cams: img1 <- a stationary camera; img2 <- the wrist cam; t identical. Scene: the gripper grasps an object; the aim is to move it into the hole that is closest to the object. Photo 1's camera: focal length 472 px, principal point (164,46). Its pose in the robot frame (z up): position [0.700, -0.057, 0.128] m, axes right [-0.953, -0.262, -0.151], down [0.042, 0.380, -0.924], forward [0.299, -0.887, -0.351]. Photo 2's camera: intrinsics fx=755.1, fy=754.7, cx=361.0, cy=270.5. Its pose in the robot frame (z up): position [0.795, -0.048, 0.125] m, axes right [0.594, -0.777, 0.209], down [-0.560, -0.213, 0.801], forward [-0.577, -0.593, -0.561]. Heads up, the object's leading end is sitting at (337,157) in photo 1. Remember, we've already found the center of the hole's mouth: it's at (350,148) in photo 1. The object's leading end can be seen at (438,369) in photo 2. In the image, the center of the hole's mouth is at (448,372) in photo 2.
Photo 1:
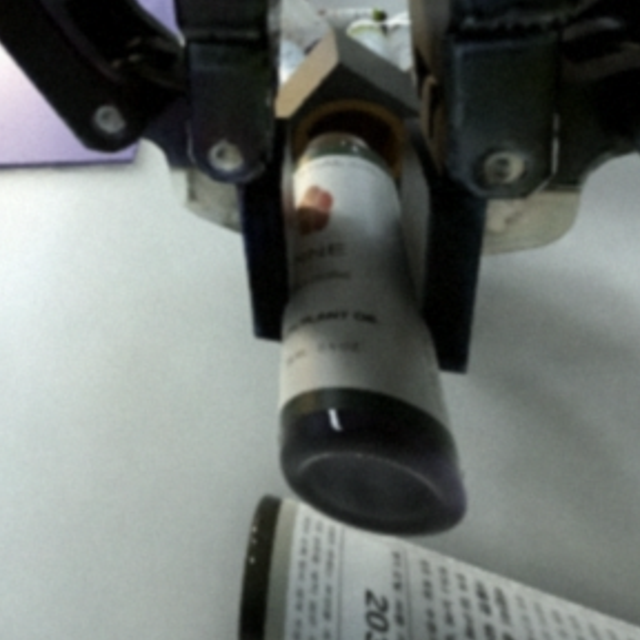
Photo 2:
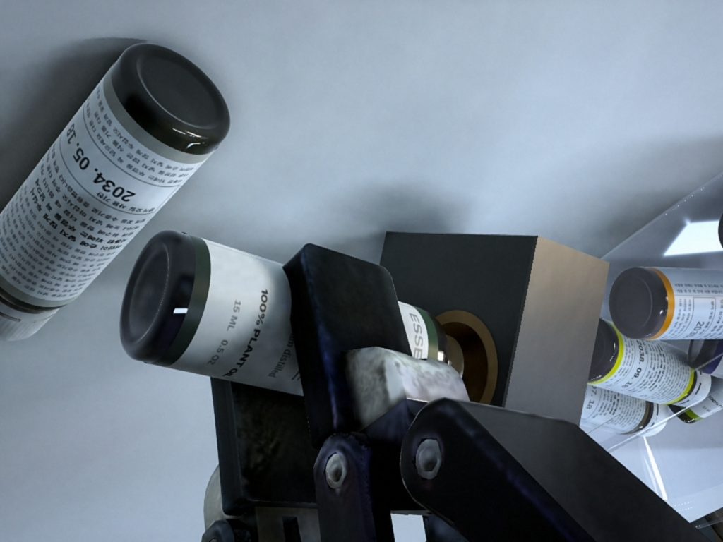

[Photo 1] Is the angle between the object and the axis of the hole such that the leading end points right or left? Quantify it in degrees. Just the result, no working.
right, 1°

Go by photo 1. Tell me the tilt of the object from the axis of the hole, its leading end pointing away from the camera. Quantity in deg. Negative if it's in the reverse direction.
-4

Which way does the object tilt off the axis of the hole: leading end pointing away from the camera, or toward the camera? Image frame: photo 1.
toward

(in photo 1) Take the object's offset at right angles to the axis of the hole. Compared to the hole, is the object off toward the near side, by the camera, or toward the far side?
Toward the near side, 3 mm.

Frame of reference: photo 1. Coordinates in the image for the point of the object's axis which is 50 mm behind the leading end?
(354,346)

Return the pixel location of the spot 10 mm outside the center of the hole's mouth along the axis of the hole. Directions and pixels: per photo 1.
(353,170)

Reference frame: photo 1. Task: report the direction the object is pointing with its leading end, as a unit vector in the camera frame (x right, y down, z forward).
[0.26, -0.44, 0.86]

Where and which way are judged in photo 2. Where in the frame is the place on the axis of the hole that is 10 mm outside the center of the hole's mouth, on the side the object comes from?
(417,367)

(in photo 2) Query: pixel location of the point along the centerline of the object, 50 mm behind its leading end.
(245,318)

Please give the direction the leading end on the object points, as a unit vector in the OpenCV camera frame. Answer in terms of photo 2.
[0.78, 0.27, 0.56]

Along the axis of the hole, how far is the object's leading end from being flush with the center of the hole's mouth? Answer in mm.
8 mm

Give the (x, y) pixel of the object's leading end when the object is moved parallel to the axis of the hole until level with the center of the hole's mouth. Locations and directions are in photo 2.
(462,373)

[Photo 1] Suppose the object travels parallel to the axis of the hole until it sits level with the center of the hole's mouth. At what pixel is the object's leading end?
(335,141)

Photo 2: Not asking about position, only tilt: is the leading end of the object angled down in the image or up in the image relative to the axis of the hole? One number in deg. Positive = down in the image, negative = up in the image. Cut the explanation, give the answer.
3
